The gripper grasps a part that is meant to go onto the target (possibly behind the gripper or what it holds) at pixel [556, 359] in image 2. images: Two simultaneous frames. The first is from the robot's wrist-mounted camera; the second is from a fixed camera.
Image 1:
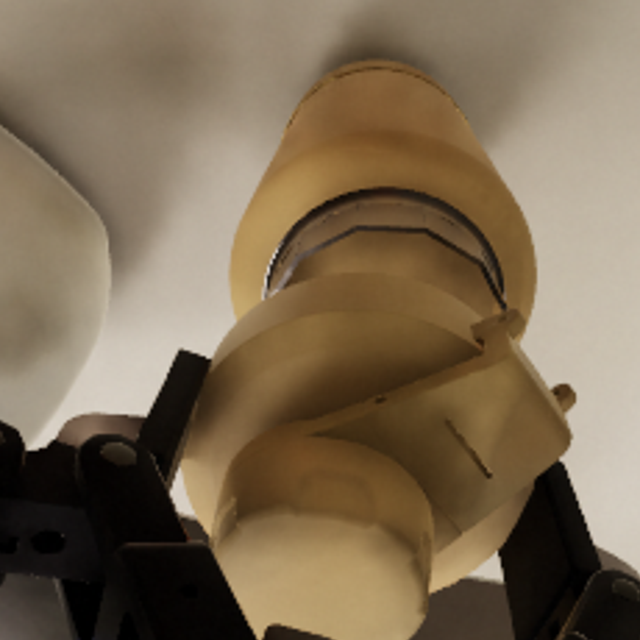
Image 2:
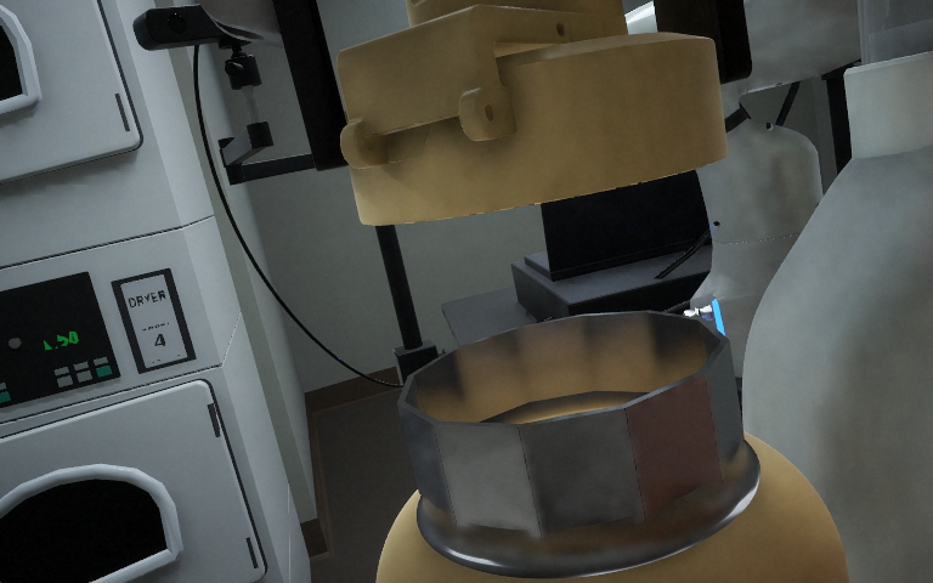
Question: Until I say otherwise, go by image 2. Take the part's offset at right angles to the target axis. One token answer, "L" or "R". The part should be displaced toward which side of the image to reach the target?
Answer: L

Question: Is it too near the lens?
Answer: No

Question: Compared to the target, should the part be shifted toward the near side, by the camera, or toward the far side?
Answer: Toward the near side, 5.8 mm.

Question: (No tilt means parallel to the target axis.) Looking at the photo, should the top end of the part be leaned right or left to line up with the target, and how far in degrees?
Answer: Left, 2°
